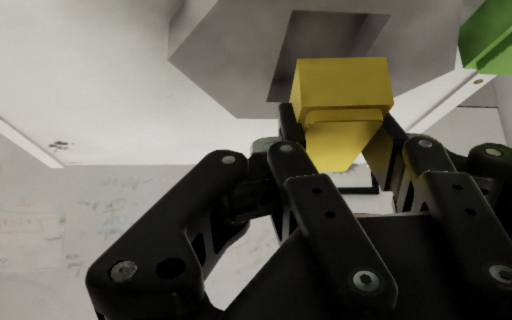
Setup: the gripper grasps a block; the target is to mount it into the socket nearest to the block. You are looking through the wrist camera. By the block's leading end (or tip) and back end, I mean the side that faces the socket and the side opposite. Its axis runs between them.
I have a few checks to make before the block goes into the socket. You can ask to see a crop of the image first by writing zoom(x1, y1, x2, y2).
zoom(240, 0, 510, 270)
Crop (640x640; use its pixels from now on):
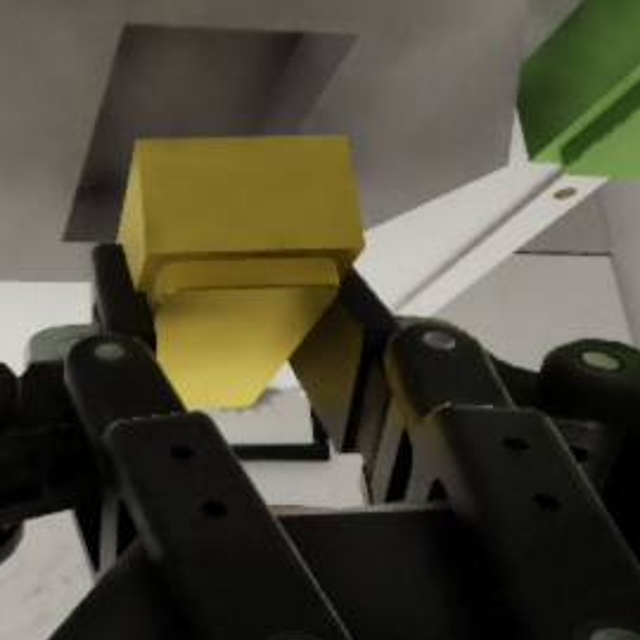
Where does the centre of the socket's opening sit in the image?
[183, 157]
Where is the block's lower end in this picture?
[202, 238]
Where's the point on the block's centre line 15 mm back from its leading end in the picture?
[210, 313]
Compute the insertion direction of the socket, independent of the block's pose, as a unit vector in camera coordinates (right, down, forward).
[-0.03, -0.95, 0.32]
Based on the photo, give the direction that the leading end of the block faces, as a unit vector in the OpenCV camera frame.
[-0.03, -0.94, 0.33]
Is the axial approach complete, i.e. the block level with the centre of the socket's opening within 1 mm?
no
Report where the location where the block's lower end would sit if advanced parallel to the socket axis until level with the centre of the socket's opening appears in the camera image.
[195, 171]
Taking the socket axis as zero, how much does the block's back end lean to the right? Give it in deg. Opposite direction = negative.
0
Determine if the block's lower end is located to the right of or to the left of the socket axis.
right
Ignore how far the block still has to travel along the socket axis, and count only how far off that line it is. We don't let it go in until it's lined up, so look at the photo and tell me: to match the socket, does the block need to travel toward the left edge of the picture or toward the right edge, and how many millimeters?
Toward the left edge, 2 mm
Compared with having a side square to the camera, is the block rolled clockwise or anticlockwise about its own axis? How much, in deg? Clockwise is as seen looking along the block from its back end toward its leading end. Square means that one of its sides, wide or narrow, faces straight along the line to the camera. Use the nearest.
13° clockwise
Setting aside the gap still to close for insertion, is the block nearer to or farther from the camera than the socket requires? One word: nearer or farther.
farther
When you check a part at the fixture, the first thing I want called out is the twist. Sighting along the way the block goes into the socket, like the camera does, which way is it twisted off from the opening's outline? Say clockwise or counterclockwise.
counterclockwise
